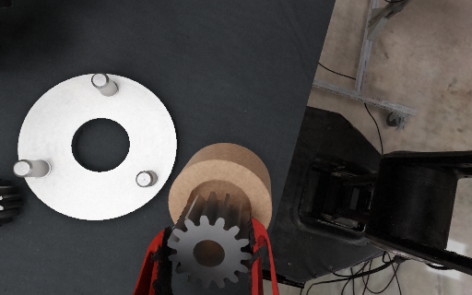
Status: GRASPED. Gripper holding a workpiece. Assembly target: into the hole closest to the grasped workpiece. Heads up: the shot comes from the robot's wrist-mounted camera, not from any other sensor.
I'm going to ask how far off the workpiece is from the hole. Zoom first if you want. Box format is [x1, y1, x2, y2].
[170, 120, 340, 290]
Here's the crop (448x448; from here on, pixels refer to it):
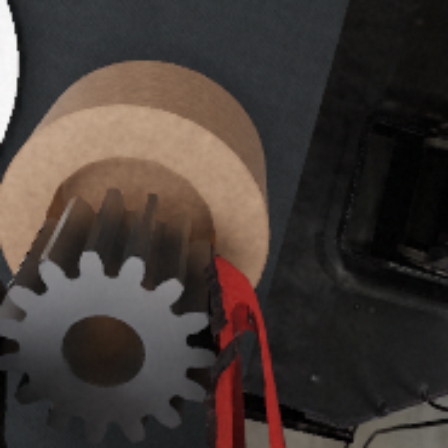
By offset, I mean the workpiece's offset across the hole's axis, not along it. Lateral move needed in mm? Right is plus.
-1.3 mm
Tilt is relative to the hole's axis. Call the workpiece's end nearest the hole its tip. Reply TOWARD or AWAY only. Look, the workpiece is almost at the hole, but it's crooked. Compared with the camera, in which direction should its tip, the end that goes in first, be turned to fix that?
TOWARD
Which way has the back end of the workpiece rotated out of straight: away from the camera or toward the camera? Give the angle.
Toward the camera, 3°
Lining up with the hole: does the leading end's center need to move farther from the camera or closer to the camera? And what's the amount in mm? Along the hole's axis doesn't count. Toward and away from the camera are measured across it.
farther, 4.5 mm
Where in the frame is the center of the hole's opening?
(130, 234)
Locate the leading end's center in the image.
(123, 274)
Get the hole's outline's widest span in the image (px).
171 px
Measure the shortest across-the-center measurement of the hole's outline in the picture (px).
146 px
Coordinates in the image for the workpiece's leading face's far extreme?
(101, 351)
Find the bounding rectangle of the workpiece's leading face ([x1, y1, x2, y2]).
[31, 187, 219, 355]
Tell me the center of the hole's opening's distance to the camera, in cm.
17.6 cm
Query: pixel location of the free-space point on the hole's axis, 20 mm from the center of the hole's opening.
(115, 282)
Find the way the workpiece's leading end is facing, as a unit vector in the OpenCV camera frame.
[0.08, -0.27, 0.96]
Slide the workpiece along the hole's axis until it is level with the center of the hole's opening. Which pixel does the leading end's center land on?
(139, 221)
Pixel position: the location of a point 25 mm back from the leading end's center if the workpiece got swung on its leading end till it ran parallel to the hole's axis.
(100, 355)
